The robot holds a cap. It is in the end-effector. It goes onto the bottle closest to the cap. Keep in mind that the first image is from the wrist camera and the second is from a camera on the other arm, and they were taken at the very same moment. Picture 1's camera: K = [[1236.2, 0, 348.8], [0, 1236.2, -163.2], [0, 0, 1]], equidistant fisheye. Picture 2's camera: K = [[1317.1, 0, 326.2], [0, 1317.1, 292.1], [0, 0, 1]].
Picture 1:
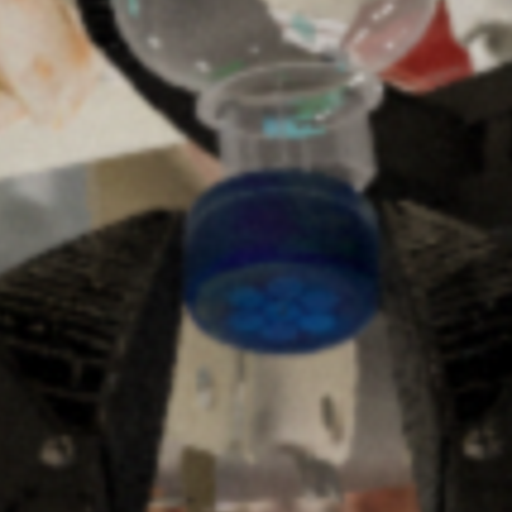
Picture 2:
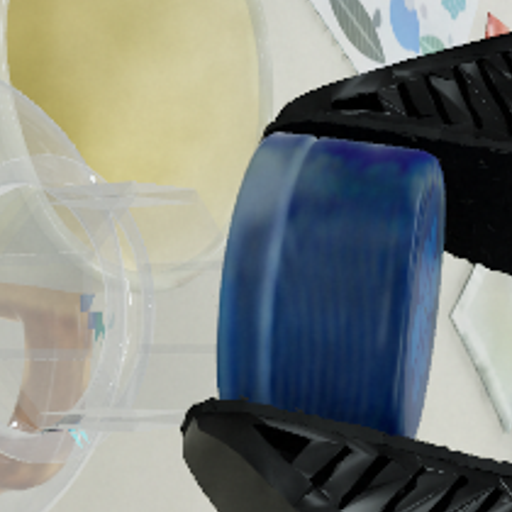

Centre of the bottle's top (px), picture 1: [299, 184]
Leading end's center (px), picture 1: [281, 226]
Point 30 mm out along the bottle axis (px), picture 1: [321, 359]
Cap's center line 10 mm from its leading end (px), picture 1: [281, 276]
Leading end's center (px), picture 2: [259, 290]
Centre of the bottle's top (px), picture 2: [166, 306]
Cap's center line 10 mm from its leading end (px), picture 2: [358, 301]
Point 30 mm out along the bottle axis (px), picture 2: [437, 300]
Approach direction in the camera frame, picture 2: [-0.85, 0.02, 0.53]
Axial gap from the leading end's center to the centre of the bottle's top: 7.8 mm
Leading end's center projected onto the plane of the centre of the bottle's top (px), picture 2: [196, 292]
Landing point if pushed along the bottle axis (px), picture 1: [276, 181]

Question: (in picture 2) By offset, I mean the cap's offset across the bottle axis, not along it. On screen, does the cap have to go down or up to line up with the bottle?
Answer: Down

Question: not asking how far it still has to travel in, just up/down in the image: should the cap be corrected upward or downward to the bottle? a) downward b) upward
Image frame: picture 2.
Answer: a

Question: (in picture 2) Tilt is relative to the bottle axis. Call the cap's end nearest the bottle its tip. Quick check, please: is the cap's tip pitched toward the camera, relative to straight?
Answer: Yes

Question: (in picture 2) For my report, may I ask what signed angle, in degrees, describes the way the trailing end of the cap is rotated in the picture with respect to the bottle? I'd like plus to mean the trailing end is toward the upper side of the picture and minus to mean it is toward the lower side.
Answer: -8°

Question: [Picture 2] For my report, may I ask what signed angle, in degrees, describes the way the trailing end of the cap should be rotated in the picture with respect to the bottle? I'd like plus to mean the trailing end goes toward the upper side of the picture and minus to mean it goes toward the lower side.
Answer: +8°

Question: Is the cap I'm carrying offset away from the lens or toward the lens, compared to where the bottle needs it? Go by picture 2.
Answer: It's offset away from the lens.

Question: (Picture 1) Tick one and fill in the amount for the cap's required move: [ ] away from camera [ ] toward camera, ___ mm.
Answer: Away from camera, 3.4 mm

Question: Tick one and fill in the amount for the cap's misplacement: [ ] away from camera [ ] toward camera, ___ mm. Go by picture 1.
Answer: Toward camera, 3.4 mm

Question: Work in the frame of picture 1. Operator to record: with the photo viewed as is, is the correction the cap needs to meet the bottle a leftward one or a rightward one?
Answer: Rightward

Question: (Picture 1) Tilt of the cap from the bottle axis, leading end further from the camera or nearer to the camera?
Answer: Further

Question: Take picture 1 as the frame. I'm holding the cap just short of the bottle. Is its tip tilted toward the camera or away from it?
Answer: Away from the camera.
